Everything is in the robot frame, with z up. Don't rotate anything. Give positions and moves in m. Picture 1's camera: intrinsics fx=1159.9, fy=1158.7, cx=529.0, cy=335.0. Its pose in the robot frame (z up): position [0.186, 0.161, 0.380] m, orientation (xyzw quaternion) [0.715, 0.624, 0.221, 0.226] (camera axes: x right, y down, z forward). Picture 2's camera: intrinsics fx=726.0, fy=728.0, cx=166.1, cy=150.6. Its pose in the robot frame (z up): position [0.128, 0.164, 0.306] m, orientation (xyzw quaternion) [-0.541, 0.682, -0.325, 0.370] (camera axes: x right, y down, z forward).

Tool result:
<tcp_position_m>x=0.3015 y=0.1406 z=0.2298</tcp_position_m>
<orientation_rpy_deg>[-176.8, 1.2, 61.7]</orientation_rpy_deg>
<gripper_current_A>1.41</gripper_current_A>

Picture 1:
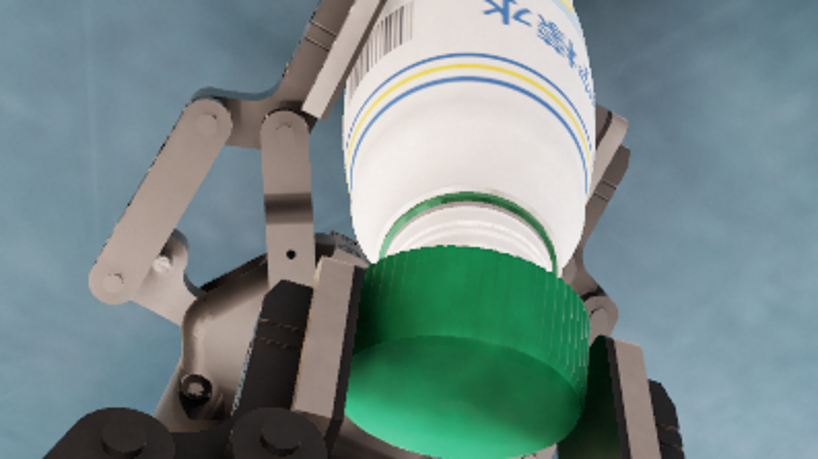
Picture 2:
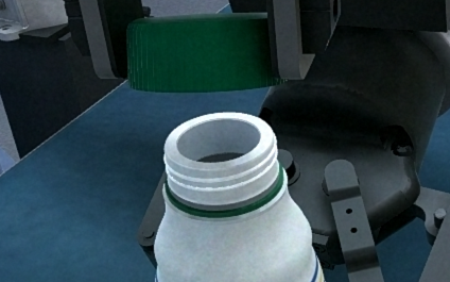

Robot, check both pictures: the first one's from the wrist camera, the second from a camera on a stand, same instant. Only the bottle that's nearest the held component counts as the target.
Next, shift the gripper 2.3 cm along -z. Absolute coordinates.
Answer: x=0.3015 y=0.1406 z=0.2068
